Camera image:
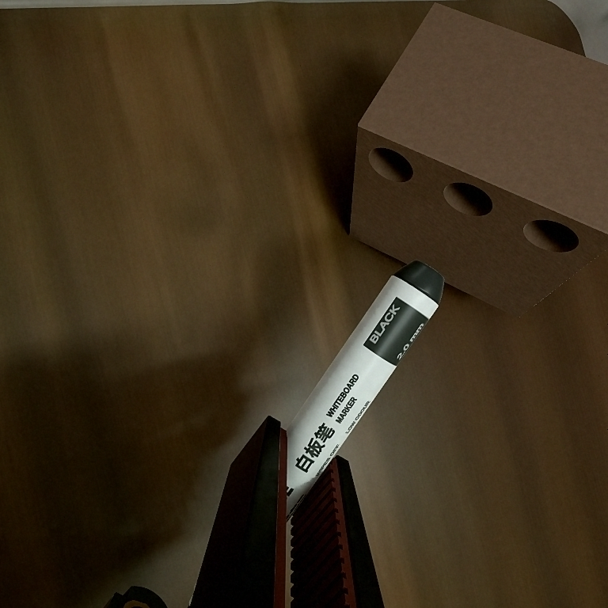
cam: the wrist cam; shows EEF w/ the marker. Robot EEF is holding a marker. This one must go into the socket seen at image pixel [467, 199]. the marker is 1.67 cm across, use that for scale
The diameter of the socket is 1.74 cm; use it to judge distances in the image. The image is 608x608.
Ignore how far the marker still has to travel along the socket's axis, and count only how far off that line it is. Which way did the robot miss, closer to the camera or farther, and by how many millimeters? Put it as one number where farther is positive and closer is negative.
-13.3 mm
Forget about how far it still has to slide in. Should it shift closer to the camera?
No
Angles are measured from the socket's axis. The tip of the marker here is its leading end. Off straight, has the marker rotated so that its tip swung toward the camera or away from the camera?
Toward the camera
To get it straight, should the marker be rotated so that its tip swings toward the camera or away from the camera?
Away from the camera
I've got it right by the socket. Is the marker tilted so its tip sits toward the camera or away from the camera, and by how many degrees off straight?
Tip toward the camera, 18°
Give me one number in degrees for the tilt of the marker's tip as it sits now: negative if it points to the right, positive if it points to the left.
-7°
